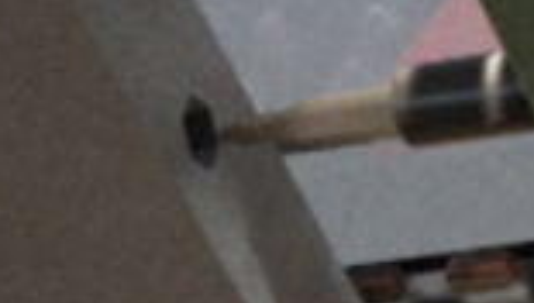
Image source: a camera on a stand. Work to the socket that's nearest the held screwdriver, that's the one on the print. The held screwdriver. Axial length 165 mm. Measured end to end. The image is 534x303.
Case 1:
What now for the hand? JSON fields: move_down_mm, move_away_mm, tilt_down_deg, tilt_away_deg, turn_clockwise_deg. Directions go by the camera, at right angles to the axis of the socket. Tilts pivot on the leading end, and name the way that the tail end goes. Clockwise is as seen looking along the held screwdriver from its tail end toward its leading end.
{"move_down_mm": -0.6, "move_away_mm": -3.2, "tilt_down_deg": -2, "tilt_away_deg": 5, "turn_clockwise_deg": 0}
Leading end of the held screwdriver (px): x=221, y=136
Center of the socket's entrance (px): x=201, y=133
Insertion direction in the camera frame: [-0.94, 0.17, 0.31]
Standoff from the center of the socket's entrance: 0.3 mm
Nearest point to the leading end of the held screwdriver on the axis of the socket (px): x=203, y=132
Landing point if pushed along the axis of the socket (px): x=218, y=136
